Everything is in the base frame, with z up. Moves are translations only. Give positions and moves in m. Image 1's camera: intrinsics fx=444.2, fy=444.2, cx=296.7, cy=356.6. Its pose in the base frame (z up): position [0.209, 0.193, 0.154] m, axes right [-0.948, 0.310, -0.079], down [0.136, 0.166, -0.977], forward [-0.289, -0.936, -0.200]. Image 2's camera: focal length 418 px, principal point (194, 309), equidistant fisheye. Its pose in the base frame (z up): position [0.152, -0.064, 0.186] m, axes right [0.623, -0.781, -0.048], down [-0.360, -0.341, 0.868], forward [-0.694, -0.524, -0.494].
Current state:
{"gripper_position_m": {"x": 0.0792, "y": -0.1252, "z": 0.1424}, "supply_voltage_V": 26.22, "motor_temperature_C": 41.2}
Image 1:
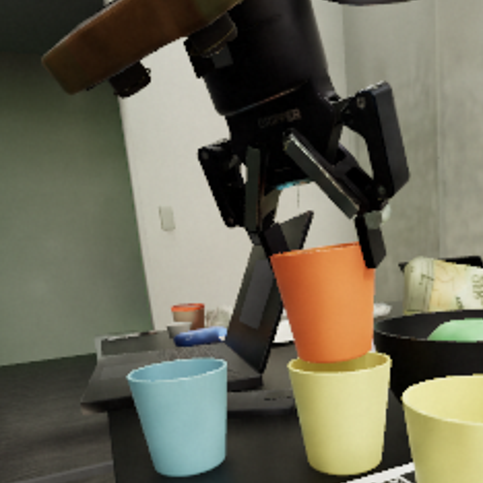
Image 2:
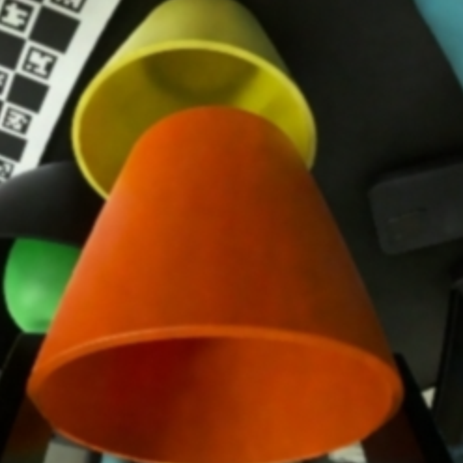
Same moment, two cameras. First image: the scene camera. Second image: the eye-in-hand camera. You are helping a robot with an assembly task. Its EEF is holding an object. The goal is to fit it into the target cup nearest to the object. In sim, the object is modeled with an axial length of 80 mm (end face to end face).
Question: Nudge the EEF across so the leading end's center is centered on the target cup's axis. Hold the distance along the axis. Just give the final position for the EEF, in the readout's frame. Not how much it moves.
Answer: {"x": 0.0813, "y": -0.1140, "z": 0.1424}
